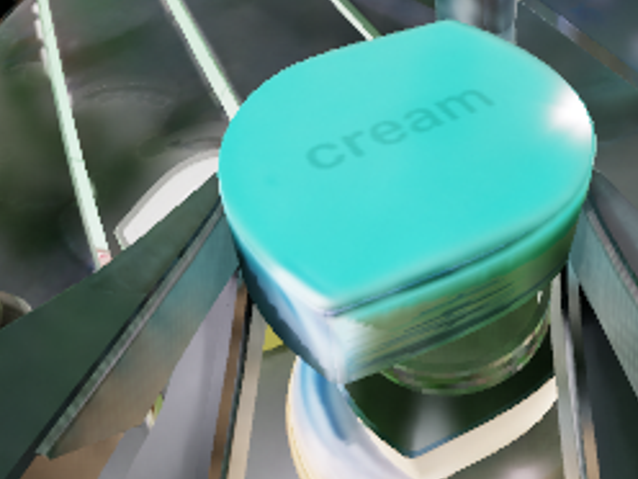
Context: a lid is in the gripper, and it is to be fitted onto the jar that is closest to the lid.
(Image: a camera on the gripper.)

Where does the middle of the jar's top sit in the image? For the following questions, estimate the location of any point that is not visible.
x=446, y=279

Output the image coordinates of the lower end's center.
x=408, y=208

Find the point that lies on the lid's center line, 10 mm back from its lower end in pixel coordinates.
x=406, y=155

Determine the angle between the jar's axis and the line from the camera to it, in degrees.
32

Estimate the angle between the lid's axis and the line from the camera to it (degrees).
45

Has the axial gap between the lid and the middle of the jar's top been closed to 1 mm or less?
no

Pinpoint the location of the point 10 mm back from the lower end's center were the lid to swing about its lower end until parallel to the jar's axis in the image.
x=399, y=162

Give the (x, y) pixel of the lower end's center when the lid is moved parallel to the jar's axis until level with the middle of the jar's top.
x=424, y=296

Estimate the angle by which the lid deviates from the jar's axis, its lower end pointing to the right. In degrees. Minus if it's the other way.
-6

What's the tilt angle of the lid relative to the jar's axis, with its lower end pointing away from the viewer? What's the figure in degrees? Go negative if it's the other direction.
-7

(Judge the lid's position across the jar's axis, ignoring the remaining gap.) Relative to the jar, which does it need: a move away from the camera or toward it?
away

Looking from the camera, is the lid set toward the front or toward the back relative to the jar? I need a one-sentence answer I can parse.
It is set toward the front.
